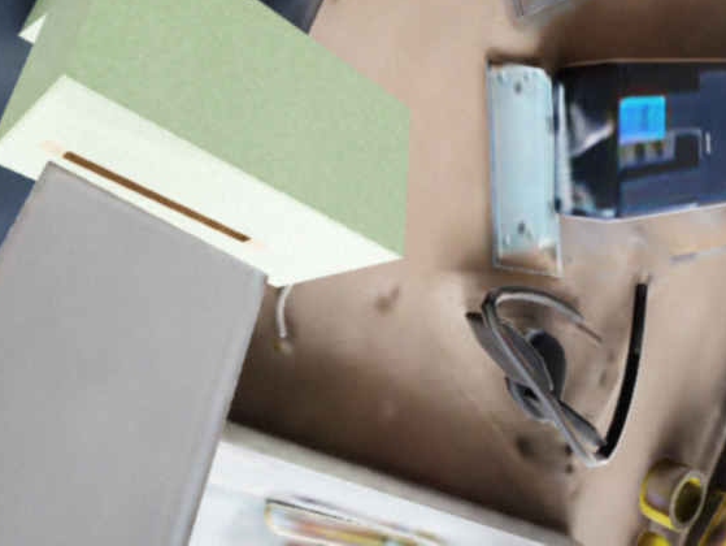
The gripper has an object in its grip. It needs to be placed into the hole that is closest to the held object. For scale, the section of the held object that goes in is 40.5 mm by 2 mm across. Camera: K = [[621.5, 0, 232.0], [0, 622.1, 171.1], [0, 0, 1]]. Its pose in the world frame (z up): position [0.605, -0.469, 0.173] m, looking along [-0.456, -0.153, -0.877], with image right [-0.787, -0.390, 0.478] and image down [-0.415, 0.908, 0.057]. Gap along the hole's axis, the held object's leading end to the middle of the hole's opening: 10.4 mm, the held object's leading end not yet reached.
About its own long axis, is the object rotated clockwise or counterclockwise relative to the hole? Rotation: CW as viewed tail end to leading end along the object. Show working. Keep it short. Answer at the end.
Across its leading end, its midline runs from [47, 161] to [269, 268]
Matched to the hole, that would run from [54, 152] to [256, 272]
So it's rolled about 11° counterclockwise
=> Counterclockwise
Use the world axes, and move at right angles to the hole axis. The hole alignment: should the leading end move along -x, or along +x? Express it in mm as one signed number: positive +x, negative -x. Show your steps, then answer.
Move right ≈ -0.8 mm, along [-0.90, -0.16, 0.39]
Move to the far side ≈ 16.8 mm, along [-0.43, 0.34, -0.84]
x: -0.8 × -0.9 + 16.8 × -0.43 = -6.5 mm
=> -6.5
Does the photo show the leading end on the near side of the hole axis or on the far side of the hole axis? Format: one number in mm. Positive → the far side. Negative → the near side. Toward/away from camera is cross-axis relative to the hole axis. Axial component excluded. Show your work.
Leading end at [163, 217], hole at [163, 200]
Gap along the axis ≈ 10.4 mm
Pushed straight in, it lands at [178, 162]
Its miss has a component of 40.8 px to the near side
Scale that way ≈ 2.44 px/mm
Offset = 40.8 / 2.44 = 16.7 mm
=> -16.7
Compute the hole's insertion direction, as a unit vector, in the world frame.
[0.00, -0.92, -0.38]
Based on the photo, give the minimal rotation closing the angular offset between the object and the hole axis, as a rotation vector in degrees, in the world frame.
[3, -2, 6]
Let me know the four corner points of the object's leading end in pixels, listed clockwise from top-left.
[48, 158], [272, 267], [266, 269], [46, 163]
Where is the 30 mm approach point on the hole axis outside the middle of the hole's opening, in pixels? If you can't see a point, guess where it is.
[122, 357]
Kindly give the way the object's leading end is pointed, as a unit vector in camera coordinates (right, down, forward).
[0.29, -0.83, 0.48]
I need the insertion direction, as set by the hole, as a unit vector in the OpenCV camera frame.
[0.18, -0.86, 0.48]
